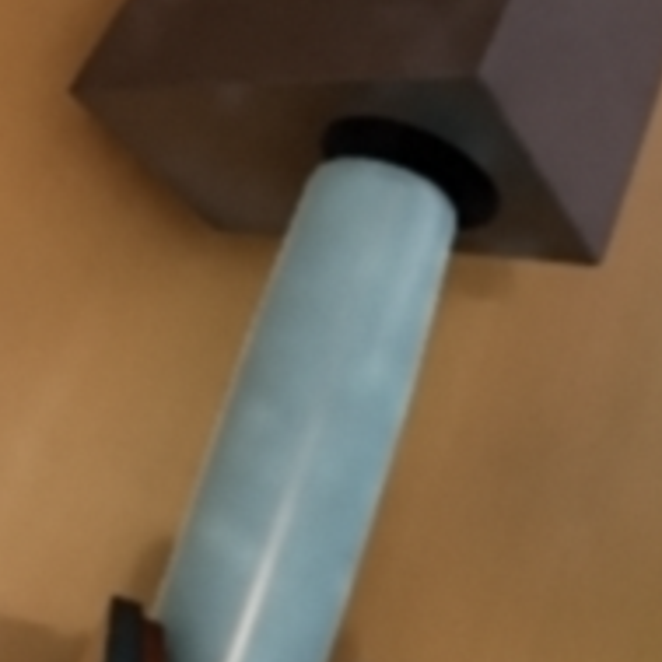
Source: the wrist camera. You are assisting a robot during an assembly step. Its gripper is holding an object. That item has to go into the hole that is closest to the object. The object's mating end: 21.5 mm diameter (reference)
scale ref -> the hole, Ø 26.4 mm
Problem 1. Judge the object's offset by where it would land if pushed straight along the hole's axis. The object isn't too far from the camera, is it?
No, it isn't.
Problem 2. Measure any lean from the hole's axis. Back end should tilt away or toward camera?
toward
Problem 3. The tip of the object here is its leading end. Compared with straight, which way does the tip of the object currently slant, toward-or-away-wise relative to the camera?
Toward the camera
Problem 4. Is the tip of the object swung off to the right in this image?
No.
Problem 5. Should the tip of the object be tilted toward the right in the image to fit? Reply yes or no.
yes
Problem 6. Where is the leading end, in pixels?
[388, 184]
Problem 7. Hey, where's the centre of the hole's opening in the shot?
[408, 175]
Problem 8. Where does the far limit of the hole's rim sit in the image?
[391, 212]
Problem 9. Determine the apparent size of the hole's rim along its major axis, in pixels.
193 px
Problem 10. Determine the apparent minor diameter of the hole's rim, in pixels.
88 px
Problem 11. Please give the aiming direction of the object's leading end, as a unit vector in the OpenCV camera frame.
[0.30, -0.92, 0.24]
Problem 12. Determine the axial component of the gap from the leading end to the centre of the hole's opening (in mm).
5.0 mm
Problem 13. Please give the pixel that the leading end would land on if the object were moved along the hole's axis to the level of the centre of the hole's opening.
[402, 153]
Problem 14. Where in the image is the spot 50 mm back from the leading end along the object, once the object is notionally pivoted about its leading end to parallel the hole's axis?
[225, 538]
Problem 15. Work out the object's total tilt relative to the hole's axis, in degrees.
9°
